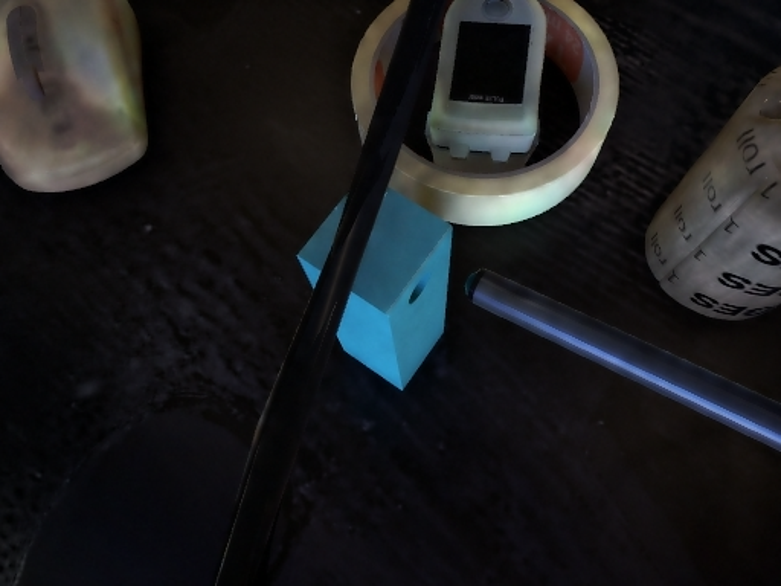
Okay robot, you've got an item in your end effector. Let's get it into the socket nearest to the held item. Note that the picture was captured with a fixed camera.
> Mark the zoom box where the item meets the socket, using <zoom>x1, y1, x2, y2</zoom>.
<zoom>370, 180, 590, 400</zoom>
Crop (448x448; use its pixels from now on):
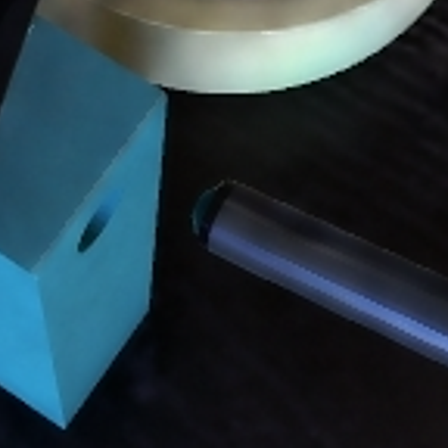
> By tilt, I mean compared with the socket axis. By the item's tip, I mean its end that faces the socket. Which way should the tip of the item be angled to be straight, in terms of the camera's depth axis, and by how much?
Toward the camera, 7°
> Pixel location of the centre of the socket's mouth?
[100, 219]
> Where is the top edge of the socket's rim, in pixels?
[122, 185]
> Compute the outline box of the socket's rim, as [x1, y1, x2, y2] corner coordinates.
[77, 185, 123, 253]
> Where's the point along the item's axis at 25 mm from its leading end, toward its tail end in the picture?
[403, 300]
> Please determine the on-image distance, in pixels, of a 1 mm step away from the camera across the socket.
1.8
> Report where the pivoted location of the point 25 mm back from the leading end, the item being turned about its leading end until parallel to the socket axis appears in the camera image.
[390, 325]
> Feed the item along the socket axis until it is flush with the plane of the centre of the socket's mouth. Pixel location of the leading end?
[138, 167]
